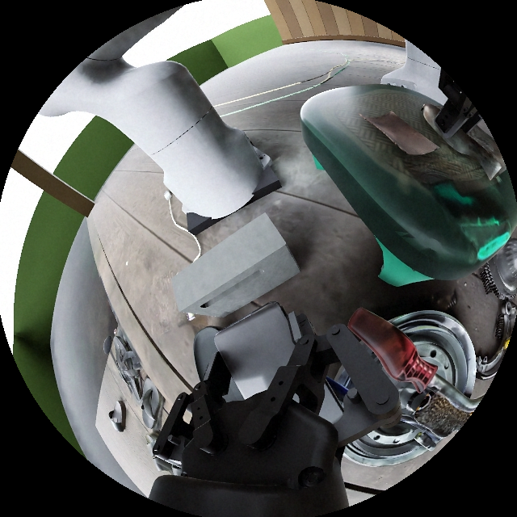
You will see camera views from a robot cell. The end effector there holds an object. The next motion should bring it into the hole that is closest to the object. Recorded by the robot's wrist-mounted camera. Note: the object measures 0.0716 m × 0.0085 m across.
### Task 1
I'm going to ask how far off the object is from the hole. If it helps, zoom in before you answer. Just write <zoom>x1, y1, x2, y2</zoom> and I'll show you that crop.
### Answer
<zoom>110, 230, 300, 420</zoom>
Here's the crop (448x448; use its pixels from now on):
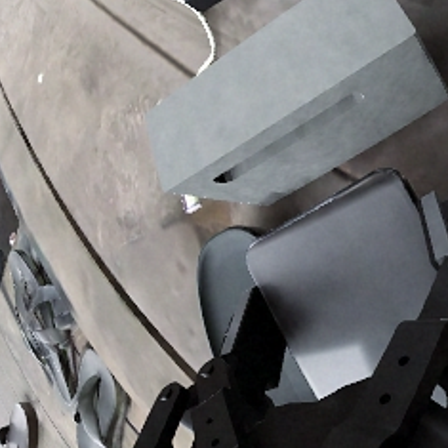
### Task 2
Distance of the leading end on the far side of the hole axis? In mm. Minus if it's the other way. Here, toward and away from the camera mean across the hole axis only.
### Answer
-7.4
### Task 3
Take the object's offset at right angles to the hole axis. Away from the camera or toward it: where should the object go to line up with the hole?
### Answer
Away from it
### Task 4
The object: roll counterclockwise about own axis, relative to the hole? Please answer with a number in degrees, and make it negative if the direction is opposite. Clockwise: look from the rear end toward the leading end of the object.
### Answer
0
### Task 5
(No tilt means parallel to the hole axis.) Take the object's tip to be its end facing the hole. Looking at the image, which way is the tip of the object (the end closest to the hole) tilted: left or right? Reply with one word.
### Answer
left
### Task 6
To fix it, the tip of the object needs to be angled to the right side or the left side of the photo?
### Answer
It needs to be angled to the right side.
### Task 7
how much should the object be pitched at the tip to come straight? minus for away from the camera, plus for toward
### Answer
-3°
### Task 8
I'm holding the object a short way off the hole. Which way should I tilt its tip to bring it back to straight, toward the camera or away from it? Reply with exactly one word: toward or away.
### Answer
away
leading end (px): [312, 207]
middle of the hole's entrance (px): [285, 142]
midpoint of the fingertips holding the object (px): [348, 263]
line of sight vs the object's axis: 80°
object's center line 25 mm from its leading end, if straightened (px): [341, 268]
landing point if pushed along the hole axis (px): [281, 135]
